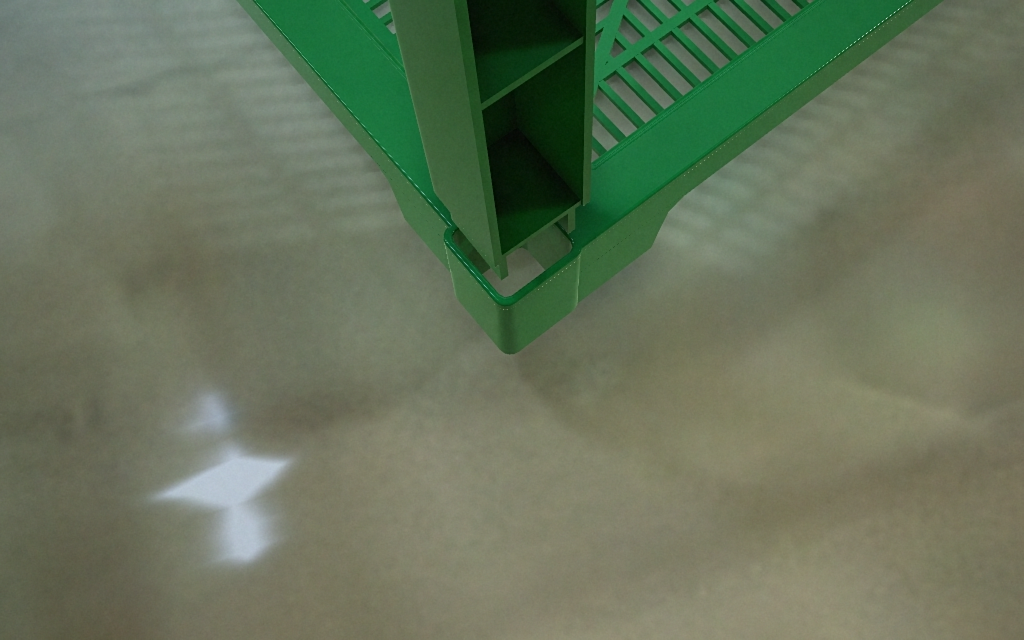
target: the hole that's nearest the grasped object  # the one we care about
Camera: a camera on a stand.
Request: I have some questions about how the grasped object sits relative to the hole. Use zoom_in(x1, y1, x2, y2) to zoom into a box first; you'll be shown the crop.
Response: zoom_in(330, 30, 650, 350)
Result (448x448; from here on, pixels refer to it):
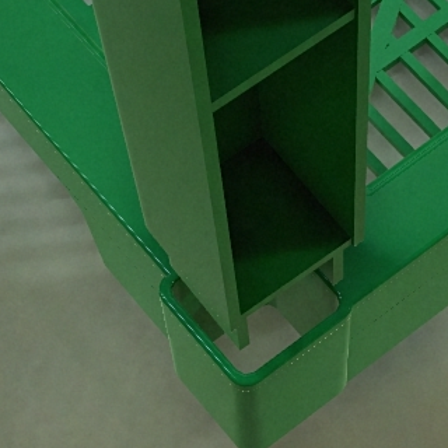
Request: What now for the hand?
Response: It's lined up and straight, so guide it straight in.
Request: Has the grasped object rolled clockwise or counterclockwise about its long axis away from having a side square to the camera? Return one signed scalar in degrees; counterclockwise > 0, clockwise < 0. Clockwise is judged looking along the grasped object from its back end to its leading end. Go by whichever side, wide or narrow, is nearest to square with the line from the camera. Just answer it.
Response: 31
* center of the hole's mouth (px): [255, 295]
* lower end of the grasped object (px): [253, 269]
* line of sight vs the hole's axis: 25 degrees
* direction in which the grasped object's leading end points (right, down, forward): [0.05, 0.36, 0.93]
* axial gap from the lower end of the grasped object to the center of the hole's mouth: 6.9 mm
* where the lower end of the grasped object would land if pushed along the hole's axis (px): [255, 293]
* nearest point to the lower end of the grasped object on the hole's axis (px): [253, 271]
